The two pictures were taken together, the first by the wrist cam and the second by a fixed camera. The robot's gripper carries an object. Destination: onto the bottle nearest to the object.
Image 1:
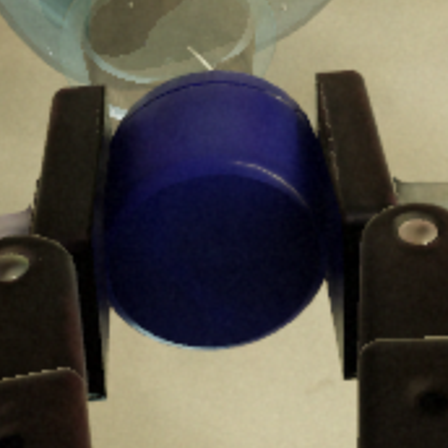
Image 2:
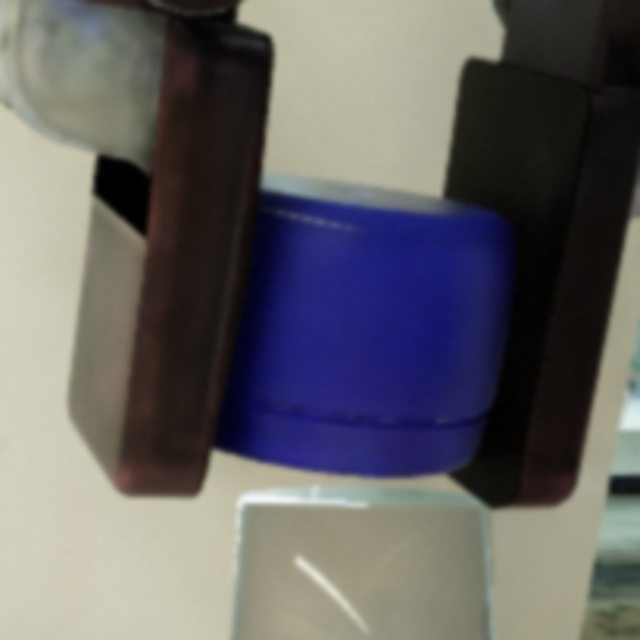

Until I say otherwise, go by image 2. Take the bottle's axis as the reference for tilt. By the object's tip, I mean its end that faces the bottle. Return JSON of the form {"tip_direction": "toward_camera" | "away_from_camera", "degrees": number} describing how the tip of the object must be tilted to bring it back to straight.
{"tip_direction": "toward_camera", "degrees": 8}
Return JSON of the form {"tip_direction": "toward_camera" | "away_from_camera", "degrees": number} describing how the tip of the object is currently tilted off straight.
{"tip_direction": "away_from_camera", "degrees": 8}
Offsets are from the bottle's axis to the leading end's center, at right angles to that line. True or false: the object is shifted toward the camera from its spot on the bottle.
True
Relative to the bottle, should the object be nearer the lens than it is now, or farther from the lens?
Farther
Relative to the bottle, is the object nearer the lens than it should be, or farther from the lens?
Nearer
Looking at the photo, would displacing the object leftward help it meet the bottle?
No
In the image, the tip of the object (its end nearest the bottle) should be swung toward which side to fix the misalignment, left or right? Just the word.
right
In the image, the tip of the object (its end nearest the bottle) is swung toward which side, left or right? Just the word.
left
